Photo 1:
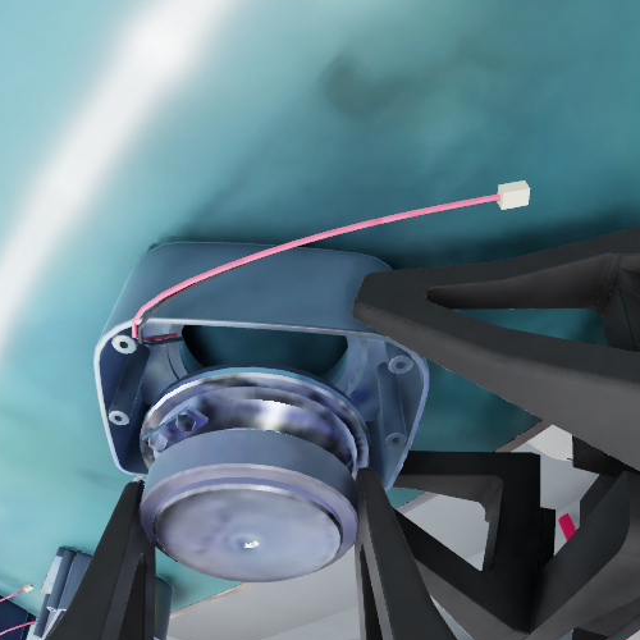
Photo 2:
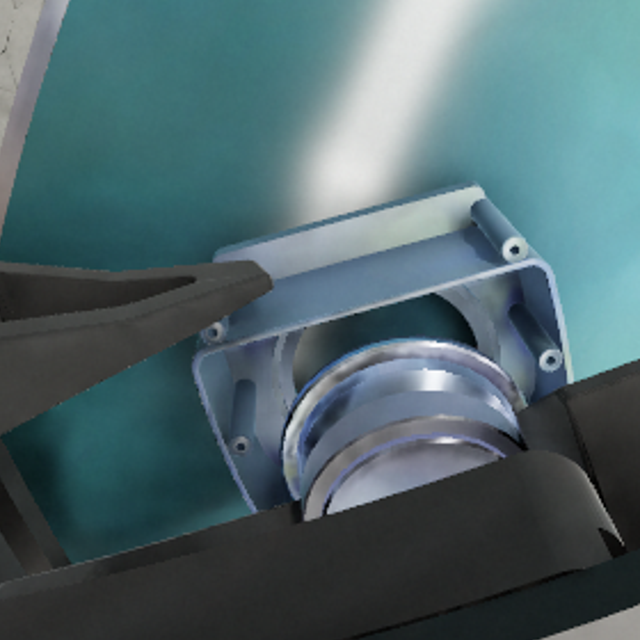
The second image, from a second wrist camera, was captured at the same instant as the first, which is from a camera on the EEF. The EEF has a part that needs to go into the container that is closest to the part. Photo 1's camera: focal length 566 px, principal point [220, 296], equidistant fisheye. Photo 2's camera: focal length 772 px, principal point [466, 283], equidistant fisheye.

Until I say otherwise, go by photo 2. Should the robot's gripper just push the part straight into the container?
Yes. It's lined up and straight, so slide it straight in.
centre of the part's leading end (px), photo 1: [255, 446]
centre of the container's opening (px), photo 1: [257, 418]
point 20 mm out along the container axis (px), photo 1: [251, 486]
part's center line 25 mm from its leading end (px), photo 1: [247, 537]
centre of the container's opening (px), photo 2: [401, 423]
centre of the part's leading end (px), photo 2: [406, 445]
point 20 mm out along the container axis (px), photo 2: [415, 475]
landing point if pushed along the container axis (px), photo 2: [400, 423]
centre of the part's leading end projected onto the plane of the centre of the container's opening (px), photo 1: [257, 418]
